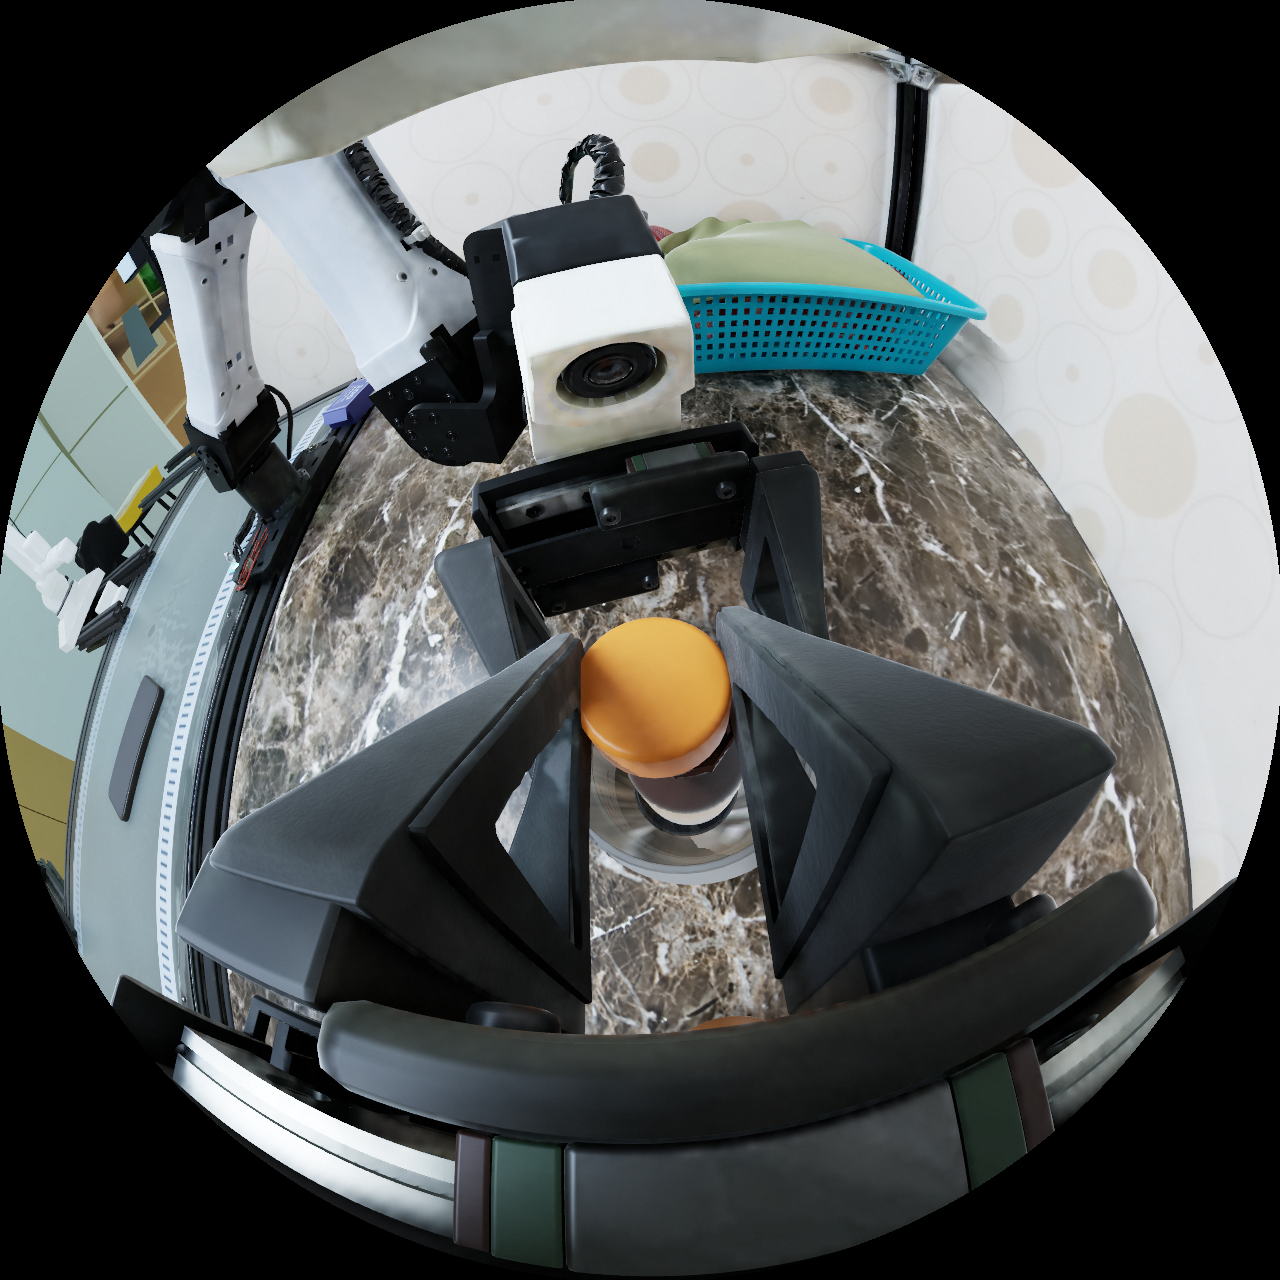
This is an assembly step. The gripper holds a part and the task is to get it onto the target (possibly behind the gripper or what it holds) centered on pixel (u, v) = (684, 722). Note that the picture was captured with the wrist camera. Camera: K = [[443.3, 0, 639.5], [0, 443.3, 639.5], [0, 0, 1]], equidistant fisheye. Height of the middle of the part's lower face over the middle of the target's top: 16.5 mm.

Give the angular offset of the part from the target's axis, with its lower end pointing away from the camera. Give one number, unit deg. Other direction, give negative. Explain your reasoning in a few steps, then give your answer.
Lower end at (657, 708)
10 mm back along its center line: (652, 689)
If it were straight, that would be at (653, 692)
The difference has a component of 3.1 px further from the camera
At about 4.46 px/mm, that's 3.1 / 4.46 = 0.7 mm
Its tail end leans asin(0.7 / 10) = 4° that way, so its lower end points nearer to the camera
So: -4
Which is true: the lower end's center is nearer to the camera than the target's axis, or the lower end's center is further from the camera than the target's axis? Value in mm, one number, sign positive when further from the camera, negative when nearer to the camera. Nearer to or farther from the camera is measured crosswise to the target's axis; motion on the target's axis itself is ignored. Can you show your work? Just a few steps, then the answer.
Lower end at (657, 708), target at (684, 722)
Gap along the axis ≈ 16.5 mm
Pushed straight on, it lands at (662, 728)
Its miss has a component of 2.6 px nearer to the camera
Scale that way ≈ 3.62 px/mm
Offset = 2.6 / 3.62 = 0.7 mm
So: -0.7
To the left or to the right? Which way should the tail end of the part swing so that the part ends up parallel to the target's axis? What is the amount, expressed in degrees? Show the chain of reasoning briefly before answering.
Lower end at (657, 708)
10 mm back along its center line: (652, 689)
If it were straight, that would be at (653, 692)
The difference has a component of 0.6 px to the left
At about 4.81 px/mm, that's 0.6 / 4.81 = 0.1 mm
Its tail end leans asin(0.1 / 10) = 1° that way, so its lower end points to the right
So: right, 1 degree
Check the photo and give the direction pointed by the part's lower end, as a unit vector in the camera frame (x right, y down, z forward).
[0.14, 0.52, 0.84]
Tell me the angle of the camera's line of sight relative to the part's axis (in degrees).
24 degrees
